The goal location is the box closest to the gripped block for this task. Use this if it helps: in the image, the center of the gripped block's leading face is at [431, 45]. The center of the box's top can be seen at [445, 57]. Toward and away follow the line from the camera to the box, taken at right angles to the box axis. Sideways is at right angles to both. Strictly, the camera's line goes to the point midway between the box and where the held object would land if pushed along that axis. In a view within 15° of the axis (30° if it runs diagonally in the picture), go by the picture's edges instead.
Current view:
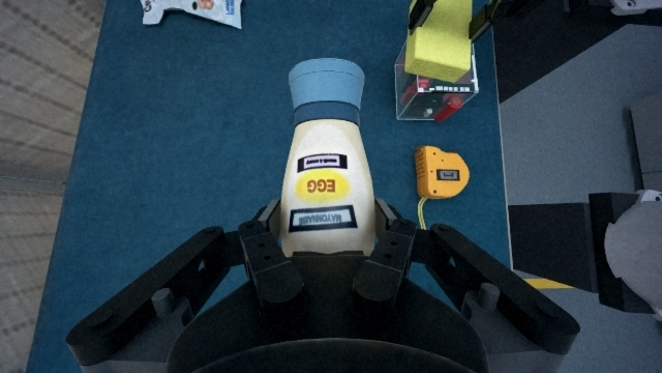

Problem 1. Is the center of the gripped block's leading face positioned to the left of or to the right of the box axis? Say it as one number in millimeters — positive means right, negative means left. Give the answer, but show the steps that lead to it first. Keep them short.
Bottom at [431, 45], box at [445, 57]
Gap along the axis ≈ 4.4 mm
Pushed straight on, it lands at [429, 47]
Its miss has a component of 18.5 px left
Scale that way ≈ 0.75 px/mm
Offset = 18.5 / 0.75 = 24.7 mm
So: -24.7
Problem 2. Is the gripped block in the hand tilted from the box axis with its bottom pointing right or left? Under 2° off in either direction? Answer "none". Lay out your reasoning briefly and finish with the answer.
Bottom at [431, 45]
20 mm back along its center line: [441, 31]
If it were straight, that would be at [440, 31]
The difference has a component of 1.4 px right
At about 0.82 px/mm, that's 1.4 / 0.82 = 1.7 mm
Its top leans asin(1.7 / 20) = 5° that way, so its bottom points left
So: Left
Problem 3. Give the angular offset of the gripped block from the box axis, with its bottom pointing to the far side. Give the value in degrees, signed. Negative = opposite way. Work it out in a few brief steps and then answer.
If it were straight, the gripped block would be seen about 48° from end-on
It's seen about 52° from end-on
Its top leans 52 - 48 = 4° to the far side, so its bottom points to the near side
So: -4
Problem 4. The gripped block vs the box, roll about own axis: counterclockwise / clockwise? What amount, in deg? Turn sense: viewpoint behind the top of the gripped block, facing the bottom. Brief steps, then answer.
Across its bottom, its midline runs from [406, 39] to [455, 50]
Matched to the box, that would run from [406, 42] to [455, 48]
So it's rolled about 7° clockwise
So: 7° clockwise
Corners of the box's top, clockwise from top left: [413, 21], [472, 23], [479, 94], [417, 93]
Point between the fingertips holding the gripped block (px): [438, 34]
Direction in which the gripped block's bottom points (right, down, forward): [-0.12, 0.13, 0.98]
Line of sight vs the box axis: 48°
